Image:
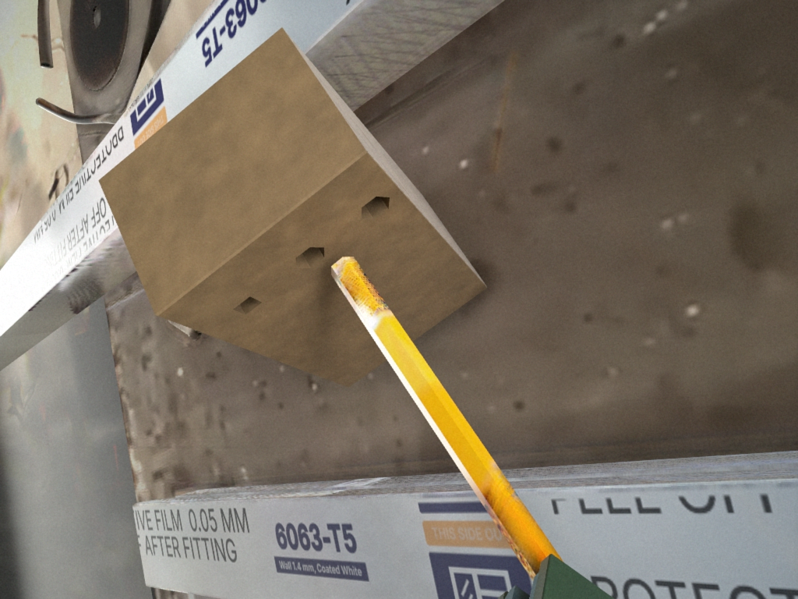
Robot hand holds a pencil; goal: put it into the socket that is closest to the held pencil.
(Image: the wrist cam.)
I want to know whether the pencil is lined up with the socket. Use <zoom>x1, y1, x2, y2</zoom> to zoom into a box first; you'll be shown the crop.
<zoom>280, 210, 440, 370</zoom>
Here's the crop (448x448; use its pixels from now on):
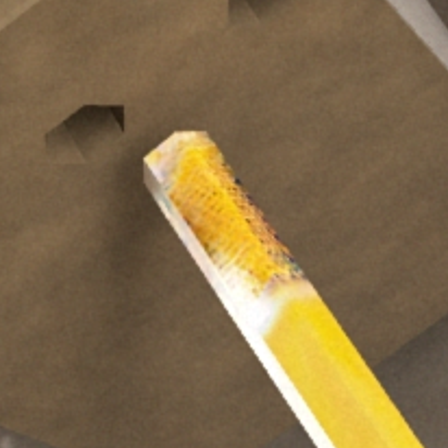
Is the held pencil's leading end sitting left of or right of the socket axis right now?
Right
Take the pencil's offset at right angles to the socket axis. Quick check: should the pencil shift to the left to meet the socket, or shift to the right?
It should shift to the left.
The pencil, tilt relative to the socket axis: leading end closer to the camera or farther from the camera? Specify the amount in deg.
Farther, 0.8°
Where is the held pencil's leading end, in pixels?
(175, 157)
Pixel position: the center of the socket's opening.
(85, 134)
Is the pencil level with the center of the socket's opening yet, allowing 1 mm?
No
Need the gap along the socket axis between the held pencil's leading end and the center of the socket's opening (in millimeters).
7 mm
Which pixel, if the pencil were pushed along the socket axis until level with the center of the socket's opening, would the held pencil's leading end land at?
(144, 104)
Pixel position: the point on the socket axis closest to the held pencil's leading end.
(115, 187)
